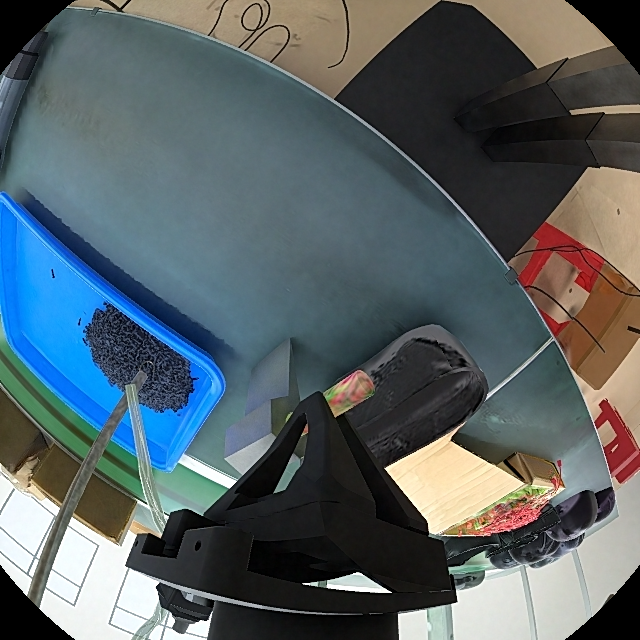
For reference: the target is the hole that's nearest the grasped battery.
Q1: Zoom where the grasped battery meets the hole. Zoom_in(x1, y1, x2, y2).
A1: zoom_in(250, 350, 370, 470)
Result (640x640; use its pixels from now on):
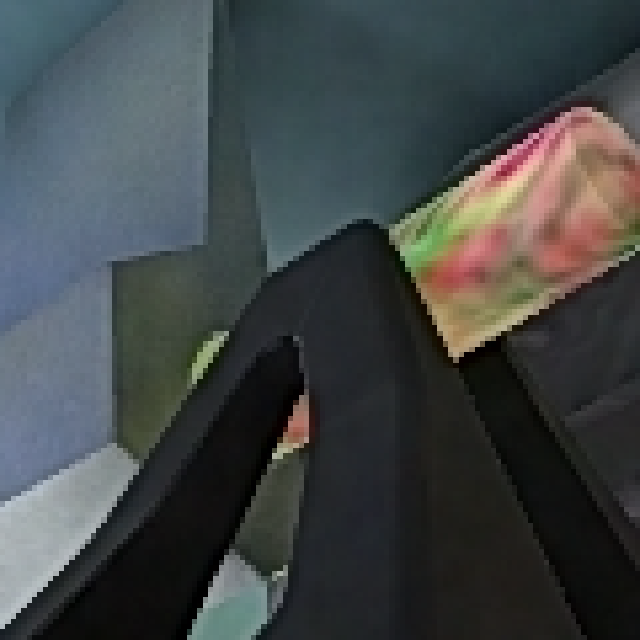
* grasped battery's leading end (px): [235, 405]
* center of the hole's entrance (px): [248, 399]
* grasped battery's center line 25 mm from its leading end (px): [416, 298]
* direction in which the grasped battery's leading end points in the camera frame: [-0.73, 0.59, 0.35]
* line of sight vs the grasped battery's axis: 53°
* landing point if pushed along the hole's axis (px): [225, 411]

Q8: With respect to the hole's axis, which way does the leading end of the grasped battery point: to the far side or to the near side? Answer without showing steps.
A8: near side

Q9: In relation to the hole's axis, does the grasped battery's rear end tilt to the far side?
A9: yes

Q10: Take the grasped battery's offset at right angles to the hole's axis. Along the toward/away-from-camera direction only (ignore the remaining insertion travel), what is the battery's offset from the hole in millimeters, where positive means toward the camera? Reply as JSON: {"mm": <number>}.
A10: {"mm": 4.4}

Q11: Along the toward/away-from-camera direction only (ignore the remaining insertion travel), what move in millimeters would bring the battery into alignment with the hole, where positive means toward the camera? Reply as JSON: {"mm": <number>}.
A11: {"mm": -4.4}
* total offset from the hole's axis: 4.4 mm
